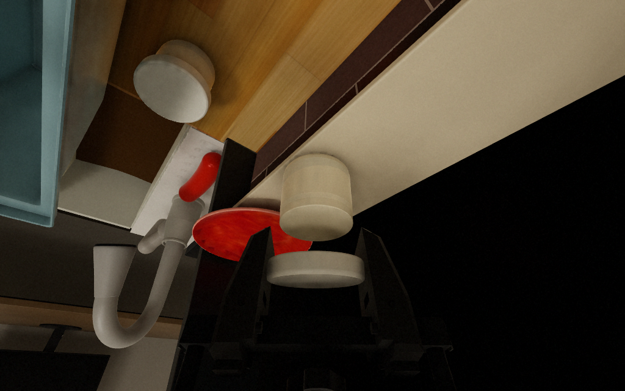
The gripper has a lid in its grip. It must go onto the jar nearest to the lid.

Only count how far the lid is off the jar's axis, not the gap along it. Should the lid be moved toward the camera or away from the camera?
away from the camera
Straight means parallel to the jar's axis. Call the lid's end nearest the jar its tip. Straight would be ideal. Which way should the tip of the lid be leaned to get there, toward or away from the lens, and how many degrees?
Away from the lens, 9°
